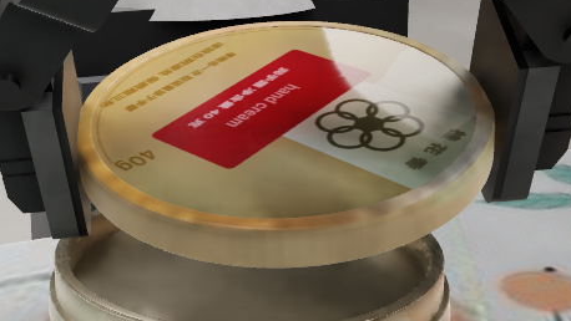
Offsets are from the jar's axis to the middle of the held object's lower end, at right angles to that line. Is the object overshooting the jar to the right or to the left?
right

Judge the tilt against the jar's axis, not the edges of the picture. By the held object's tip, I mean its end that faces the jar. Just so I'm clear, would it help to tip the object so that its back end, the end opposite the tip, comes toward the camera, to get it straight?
No

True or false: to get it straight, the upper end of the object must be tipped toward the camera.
False

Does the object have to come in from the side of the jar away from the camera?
Yes

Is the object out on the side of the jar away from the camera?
Yes

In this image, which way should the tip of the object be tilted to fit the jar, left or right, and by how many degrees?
Left, 3 degrees
